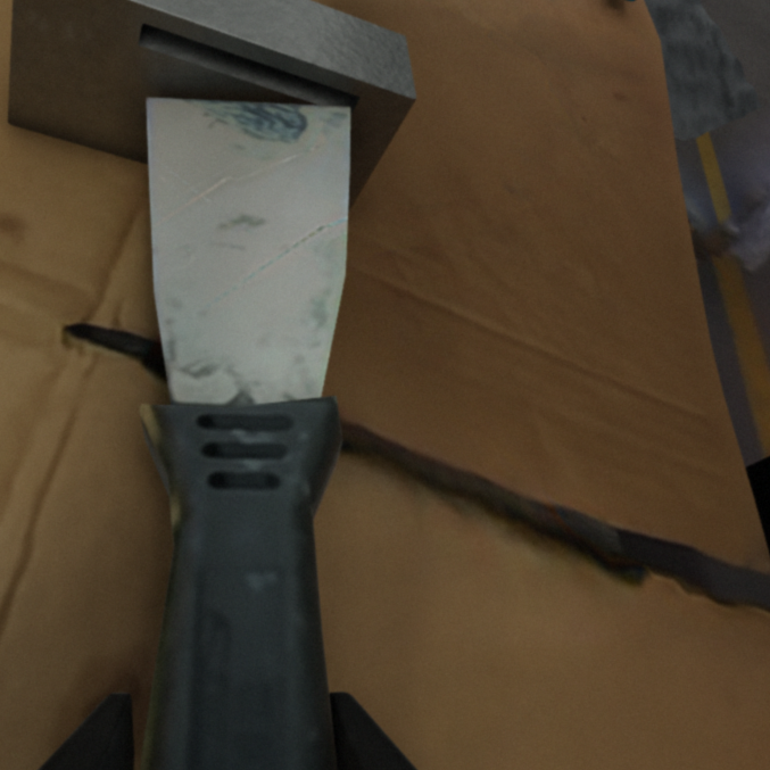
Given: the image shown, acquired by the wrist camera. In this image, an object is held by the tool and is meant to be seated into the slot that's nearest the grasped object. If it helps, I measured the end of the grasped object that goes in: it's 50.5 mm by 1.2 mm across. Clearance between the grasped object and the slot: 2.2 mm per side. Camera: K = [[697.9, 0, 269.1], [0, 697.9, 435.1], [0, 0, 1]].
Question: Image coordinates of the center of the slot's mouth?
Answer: [253, 72]

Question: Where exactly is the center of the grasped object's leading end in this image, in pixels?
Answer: [248, 103]

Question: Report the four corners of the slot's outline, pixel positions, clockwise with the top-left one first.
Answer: [142, 22], [360, 97], [350, 115], [137, 45]

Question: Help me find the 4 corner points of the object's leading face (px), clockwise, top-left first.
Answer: [146, 96], [350, 105], [349, 110], [146, 101]

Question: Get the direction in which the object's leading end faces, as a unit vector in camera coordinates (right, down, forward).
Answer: [-0.01, -0.84, 0.55]

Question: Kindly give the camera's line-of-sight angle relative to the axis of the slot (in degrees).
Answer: 33°

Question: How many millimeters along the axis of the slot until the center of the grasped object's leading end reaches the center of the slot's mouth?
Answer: 3 mm

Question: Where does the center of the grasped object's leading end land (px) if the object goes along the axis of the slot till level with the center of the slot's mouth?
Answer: [249, 96]

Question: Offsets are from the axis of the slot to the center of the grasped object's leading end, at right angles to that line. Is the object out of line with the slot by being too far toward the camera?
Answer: No

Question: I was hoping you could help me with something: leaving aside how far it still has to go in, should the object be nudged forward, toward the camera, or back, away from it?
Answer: forward

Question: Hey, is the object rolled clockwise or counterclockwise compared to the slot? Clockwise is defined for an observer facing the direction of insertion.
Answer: Counterclockwise

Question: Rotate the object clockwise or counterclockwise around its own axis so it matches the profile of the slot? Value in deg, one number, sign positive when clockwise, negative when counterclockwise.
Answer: 17

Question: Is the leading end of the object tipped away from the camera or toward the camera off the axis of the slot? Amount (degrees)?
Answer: Away, 4°
